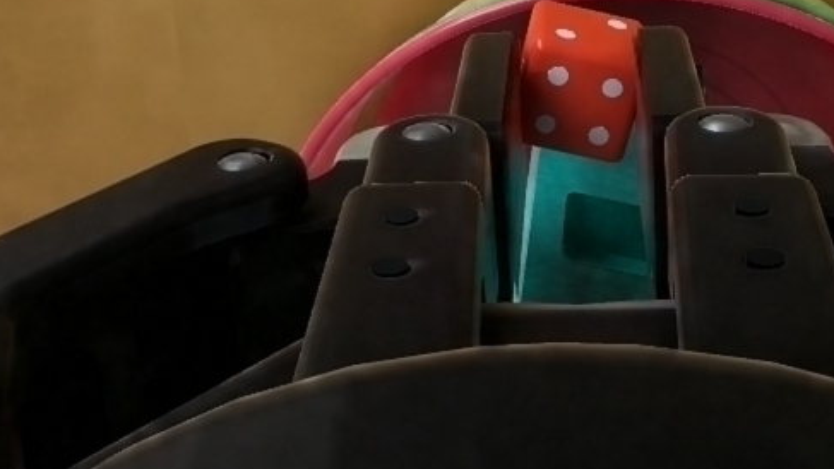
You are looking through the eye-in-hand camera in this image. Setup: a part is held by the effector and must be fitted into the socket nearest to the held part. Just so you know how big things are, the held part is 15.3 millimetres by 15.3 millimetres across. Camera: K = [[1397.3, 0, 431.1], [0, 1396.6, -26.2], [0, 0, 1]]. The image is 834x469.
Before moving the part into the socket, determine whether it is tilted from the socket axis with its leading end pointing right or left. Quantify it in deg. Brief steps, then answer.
Leading end at (564, 130)
10 mm back along its center line: (582, 64)
If it were straight, that would be at (579, 65)
The difference has a component of 2.4 px right
At about 7.66 px/mm, that's 2.4 / 7.66 = 0.3 mm
Its rear end leans asin(0.3 / 10) = 2° that way, so its leading end points left
=> 2° left
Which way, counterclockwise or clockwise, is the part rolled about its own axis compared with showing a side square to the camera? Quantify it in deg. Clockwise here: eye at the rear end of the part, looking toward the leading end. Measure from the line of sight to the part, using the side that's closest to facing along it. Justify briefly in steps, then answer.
Across its leading end, its midline runs from (508, 117) to (619, 142)
Square to the camera, that would run from (509, 114) to (619, 146)
So it's rolled about 7° counterclockwise
=> 7° counterclockwise
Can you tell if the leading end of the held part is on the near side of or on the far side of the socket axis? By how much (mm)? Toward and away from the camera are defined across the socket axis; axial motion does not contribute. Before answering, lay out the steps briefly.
Leading end at (564, 130), socket at (624, 235)
Gap along the axis ≈ 15.7 mm
Pushed straight in, it lands at (541, 226)
Its miss has a component of 13.1 px to the near side
Scale that way ≈ 3.95 px/mm
Offset = 13.1 / 3.95 = 3.3 mm
=> 3.3 mm to the near side
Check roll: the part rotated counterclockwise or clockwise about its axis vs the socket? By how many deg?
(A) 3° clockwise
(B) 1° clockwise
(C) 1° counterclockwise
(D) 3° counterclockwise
D
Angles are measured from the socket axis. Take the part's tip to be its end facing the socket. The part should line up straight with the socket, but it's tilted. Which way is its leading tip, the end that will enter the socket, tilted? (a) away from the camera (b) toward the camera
b
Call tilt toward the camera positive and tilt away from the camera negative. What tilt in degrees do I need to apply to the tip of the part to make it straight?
-3°
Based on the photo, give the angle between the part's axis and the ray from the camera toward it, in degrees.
63
